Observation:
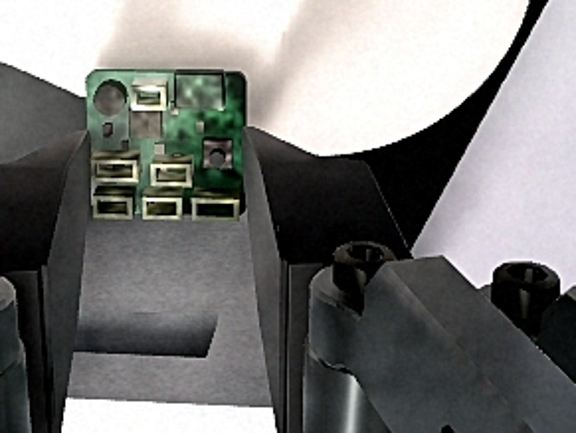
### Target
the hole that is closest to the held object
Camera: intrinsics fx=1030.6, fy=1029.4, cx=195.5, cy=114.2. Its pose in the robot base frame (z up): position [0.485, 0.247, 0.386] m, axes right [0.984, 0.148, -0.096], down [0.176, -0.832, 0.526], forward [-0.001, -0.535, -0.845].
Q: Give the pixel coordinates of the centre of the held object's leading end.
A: (167, 217)

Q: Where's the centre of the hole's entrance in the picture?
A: (129, 332)

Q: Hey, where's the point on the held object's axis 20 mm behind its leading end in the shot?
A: (164, 94)

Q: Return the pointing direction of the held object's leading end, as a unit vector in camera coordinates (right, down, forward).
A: [0.01, 0.94, 0.33]

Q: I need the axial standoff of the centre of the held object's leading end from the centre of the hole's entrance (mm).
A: 21.4 mm

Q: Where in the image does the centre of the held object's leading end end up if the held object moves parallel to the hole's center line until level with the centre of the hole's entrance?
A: (172, 321)

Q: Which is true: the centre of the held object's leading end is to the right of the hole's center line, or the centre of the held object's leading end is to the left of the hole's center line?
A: right

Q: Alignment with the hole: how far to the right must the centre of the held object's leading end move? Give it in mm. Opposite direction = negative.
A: -7.3

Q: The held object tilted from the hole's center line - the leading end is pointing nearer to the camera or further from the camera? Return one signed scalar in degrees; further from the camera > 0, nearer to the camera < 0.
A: -13

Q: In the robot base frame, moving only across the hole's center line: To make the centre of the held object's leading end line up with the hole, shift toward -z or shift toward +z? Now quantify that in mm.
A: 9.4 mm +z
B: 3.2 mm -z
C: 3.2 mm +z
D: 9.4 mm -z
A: C

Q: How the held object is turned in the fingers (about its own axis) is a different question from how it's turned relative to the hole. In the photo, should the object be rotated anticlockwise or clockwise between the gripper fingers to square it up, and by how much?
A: It should be rotated 7° anticlockwise between the fingers.

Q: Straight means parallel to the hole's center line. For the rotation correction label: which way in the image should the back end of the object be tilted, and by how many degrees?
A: Left, 2°

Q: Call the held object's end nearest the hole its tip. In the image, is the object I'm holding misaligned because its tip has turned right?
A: No

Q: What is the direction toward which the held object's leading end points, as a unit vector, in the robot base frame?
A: [0.18, -0.96, 0.22]

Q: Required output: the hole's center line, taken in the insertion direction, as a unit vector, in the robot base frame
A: [0.17, -0.98, 0.00]

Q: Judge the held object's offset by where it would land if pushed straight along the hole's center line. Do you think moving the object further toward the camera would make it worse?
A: No

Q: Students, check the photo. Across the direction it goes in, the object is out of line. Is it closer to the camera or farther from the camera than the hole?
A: Farther
